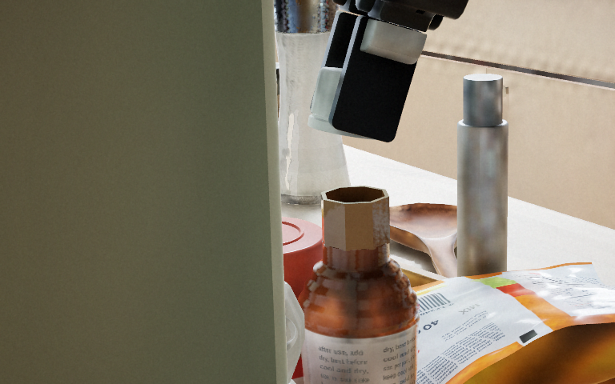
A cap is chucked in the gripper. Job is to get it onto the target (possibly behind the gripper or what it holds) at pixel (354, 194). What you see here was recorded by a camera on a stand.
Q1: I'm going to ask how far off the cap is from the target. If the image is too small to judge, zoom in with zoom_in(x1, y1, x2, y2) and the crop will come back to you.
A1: zoom_in(280, 60, 430, 210)
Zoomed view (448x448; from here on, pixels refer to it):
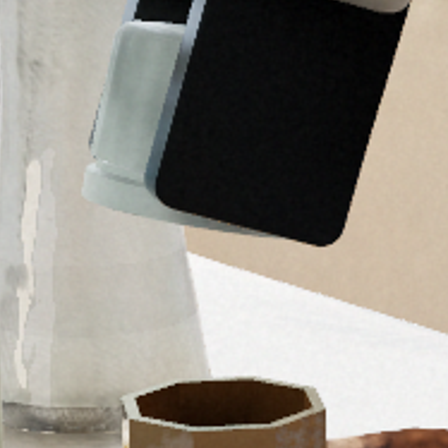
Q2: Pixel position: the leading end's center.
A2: (210, 216)
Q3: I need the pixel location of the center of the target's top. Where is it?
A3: (223, 402)
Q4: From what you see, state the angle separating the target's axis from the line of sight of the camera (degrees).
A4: 75°
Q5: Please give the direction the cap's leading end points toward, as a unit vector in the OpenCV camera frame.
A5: [-0.16, 0.98, 0.15]
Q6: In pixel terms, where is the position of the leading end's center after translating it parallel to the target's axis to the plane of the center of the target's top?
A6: (214, 406)
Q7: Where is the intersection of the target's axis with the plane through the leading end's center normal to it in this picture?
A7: (219, 212)
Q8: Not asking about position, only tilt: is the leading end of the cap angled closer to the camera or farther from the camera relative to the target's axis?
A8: closer
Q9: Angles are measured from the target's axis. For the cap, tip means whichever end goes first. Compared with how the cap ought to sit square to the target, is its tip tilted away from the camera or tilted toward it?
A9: Toward it
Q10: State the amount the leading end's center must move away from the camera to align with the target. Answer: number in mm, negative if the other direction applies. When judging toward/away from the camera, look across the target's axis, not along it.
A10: 2
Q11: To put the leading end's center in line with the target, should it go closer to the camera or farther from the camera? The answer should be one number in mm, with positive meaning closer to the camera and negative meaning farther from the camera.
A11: -2
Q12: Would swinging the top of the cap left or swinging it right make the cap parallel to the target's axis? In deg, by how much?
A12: left, 10°
